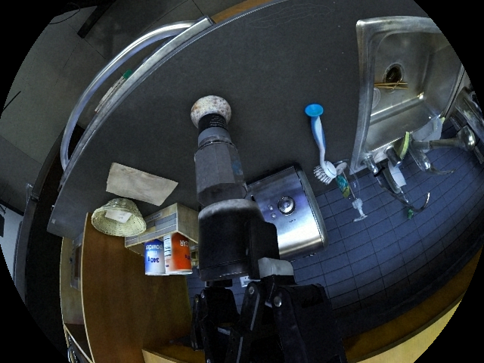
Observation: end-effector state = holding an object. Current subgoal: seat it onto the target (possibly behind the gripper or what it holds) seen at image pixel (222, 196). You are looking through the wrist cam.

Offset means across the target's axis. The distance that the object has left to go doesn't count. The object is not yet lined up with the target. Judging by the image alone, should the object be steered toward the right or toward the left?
Toward the left

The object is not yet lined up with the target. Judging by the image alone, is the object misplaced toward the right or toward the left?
Toward the right

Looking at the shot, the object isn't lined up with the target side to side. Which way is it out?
Right

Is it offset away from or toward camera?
Toward

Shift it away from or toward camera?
Away
